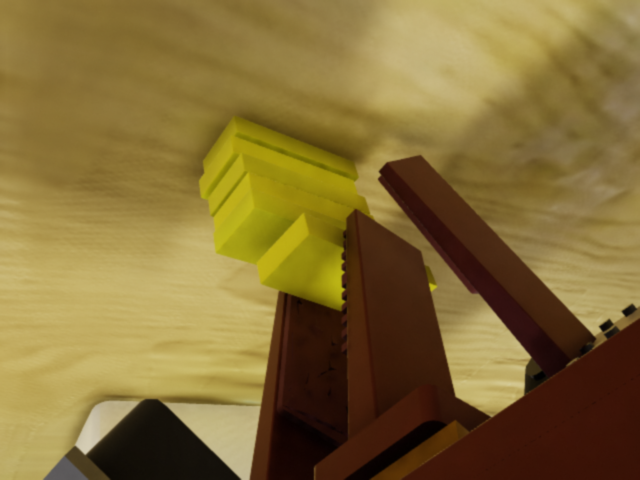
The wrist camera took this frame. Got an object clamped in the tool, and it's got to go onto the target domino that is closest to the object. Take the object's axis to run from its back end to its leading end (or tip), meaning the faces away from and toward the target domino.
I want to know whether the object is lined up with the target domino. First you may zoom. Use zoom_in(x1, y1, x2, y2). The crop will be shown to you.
zoom_in(100, 0, 450, 350)
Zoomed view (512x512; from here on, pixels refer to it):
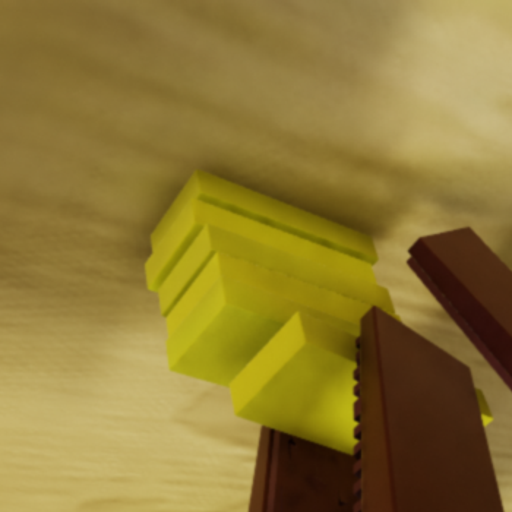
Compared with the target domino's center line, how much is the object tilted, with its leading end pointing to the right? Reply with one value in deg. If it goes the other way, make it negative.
-1
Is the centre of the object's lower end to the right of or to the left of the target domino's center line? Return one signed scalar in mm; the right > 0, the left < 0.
10.9
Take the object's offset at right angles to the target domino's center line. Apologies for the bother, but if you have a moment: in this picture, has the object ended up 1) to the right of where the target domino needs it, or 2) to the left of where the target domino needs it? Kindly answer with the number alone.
1
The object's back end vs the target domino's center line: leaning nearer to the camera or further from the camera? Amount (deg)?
nearer, 3 degrees
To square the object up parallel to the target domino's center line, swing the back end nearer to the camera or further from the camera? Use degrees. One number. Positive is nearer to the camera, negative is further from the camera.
-3
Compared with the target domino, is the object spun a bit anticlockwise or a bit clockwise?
clockwise
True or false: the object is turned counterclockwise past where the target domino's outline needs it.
False
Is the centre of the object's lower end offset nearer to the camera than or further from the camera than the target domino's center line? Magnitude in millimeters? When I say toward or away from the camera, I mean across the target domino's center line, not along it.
nearer, 5.3 mm
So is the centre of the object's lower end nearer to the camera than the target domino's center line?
yes
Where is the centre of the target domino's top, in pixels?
(296, 369)
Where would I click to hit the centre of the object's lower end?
(360, 386)
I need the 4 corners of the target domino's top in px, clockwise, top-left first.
(226, 302), (415, 367), (353, 424), (167, 371)
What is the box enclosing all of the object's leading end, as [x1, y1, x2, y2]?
[228, 309, 482, 450]
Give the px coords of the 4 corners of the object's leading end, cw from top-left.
(297, 309), (482, 389), (412, 450), (228, 383)
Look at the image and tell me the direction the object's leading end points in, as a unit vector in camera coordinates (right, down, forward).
[-0.20, -0.72, 0.67]
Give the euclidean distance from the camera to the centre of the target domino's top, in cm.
18.8 cm
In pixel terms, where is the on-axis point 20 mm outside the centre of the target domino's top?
(316, 454)
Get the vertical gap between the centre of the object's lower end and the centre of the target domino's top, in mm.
11.6 mm
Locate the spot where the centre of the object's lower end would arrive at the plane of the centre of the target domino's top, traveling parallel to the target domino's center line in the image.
(347, 338)
